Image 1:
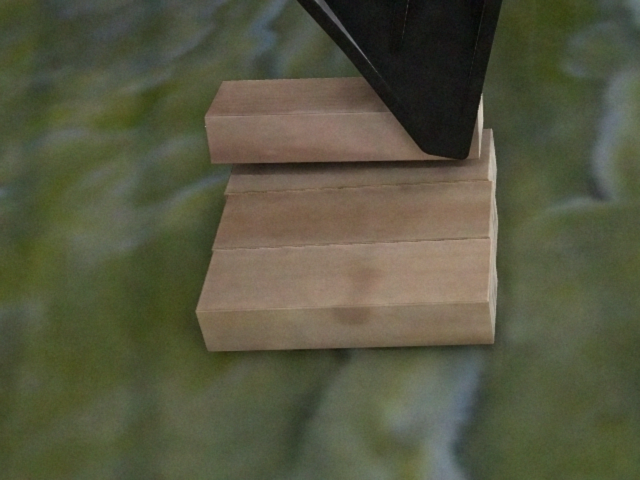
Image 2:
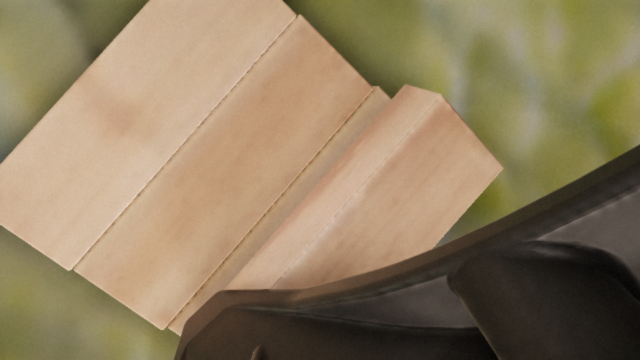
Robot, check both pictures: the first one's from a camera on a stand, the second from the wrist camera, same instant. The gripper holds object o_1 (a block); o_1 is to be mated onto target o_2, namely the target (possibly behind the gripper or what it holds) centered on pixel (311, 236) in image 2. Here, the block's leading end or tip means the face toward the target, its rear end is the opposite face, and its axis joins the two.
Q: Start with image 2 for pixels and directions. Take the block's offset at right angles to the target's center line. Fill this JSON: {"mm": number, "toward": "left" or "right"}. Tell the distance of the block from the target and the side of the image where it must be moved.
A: {"mm": 3, "toward": "left"}

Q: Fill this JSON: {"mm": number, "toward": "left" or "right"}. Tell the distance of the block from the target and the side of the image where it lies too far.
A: {"mm": 3, "toward": "right"}

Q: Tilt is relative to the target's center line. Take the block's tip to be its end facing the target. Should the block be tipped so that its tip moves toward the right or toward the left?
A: Its tip should move toward the right.

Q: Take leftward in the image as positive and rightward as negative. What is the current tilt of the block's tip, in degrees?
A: 5°

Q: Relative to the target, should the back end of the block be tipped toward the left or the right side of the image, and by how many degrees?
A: Toward the left side, 5 degrees

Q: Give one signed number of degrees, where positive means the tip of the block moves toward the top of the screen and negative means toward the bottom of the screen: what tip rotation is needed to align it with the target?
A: -9

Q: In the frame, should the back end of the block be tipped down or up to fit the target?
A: up
